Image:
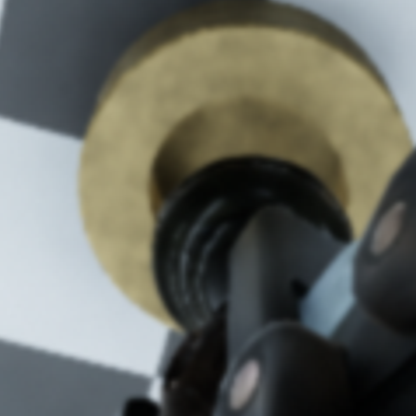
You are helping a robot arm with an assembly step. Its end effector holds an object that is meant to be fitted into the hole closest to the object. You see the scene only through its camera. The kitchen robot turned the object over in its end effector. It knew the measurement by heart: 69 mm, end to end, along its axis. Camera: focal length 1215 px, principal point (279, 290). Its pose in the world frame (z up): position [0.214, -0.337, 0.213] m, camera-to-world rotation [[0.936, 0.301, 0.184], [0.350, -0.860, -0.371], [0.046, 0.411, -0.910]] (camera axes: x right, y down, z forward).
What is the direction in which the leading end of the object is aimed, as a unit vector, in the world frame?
[0.01, 0.02, -1.00]
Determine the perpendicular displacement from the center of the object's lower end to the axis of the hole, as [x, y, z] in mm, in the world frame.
[-1.3, 2.2, 0.0]
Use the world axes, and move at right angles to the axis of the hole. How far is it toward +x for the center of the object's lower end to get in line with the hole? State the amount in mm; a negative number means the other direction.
-1.3
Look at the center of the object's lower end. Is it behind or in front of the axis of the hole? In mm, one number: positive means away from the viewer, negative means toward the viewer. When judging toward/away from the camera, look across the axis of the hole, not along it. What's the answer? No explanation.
2.6
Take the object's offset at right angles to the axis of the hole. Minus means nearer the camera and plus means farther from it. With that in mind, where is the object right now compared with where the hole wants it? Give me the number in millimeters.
+2.6 mm
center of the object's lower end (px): (254, 247)
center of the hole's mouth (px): (249, 194)
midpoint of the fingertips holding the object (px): (255, 357)
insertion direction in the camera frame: [-0.05, -0.41, 0.91]
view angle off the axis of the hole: 19.8°
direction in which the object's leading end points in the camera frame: [-0.03, -0.42, 0.91]
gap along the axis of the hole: 15.1 mm
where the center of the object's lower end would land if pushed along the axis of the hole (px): (252, 210)
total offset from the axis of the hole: 2.6 mm
